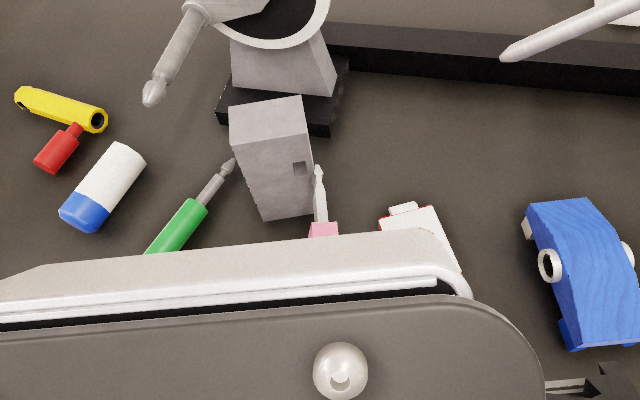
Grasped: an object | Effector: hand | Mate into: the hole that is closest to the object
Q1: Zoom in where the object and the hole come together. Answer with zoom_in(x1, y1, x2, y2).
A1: zoom_in(250, 130, 360, 240)
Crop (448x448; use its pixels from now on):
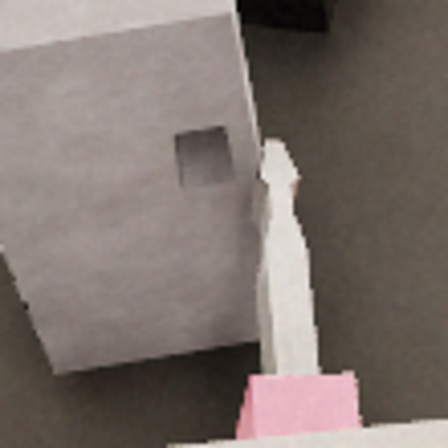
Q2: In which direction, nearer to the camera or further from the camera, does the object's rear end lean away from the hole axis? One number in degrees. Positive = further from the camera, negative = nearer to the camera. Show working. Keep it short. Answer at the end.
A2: If it were straight, the object would be seen about 55° from end-on
It's seen about 56° from end-on
Its rear end leans 56 - 55 = 1° further from the camera, so its leading end points nearer to the camera
Final answer: 1
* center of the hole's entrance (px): [202, 158]
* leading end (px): [269, 154]
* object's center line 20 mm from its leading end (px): [282, 291]
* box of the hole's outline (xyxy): [166, 125, 236, 190]
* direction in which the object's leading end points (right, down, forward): [-0.08, -0.86, 0.50]
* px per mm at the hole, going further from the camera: 4.6
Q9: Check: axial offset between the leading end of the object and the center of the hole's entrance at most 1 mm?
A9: yes
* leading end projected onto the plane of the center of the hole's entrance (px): [269, 151]
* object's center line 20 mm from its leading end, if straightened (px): [291, 288]
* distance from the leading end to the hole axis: 8.5 mm
